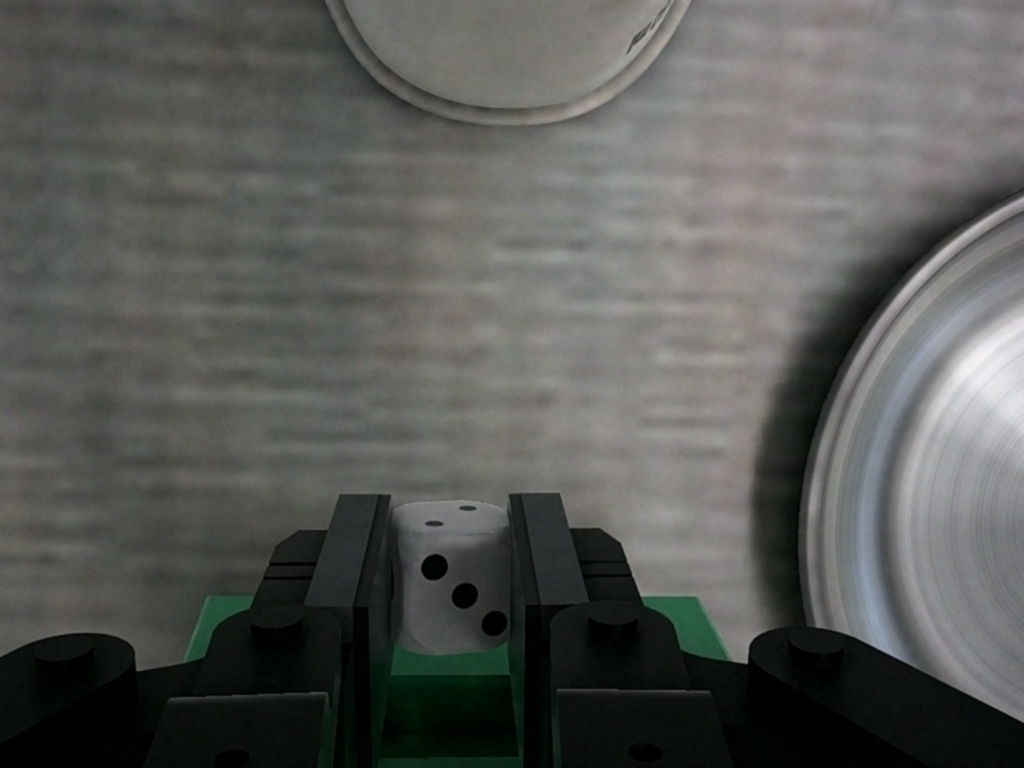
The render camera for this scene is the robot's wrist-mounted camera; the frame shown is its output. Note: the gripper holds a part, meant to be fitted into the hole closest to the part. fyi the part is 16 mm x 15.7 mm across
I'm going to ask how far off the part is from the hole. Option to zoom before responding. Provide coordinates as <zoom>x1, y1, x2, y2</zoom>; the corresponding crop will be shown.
<zoom>240, 368, 640, 768</zoom>
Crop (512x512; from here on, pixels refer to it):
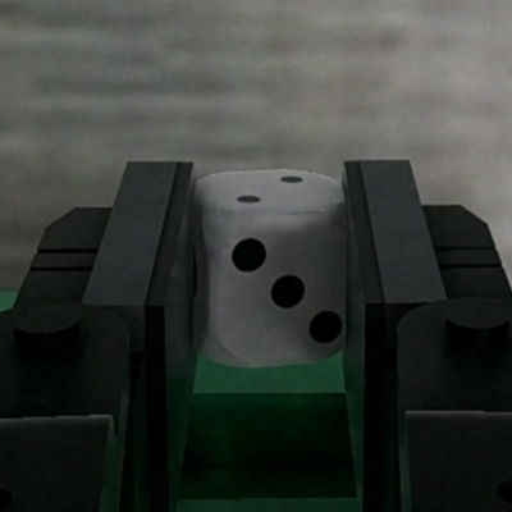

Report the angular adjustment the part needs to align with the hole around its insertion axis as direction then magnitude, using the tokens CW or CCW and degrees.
CW 12

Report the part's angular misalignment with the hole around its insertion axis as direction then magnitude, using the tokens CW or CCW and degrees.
CCW 12

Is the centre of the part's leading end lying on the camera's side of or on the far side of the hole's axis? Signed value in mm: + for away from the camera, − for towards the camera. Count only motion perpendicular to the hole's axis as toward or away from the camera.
-0.6

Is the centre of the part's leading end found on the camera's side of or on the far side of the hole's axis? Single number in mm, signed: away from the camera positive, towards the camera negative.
-0.6

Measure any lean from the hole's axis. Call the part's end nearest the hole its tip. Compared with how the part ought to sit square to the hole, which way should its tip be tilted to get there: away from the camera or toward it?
Away from the camera

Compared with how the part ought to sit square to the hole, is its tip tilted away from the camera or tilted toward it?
Toward it

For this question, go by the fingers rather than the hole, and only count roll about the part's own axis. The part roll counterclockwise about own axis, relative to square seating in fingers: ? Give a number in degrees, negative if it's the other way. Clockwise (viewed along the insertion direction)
+14
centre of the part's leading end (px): (266, 339)
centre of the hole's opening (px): (267, 442)
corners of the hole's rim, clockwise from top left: (167, 393), (360, 392), (379, 497), (160, 499)
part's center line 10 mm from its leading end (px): (269, 246)
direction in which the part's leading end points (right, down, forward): [-0.04, 0.98, 0.18]
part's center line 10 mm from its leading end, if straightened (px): (269, 248)
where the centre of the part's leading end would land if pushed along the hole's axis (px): (263, 445)
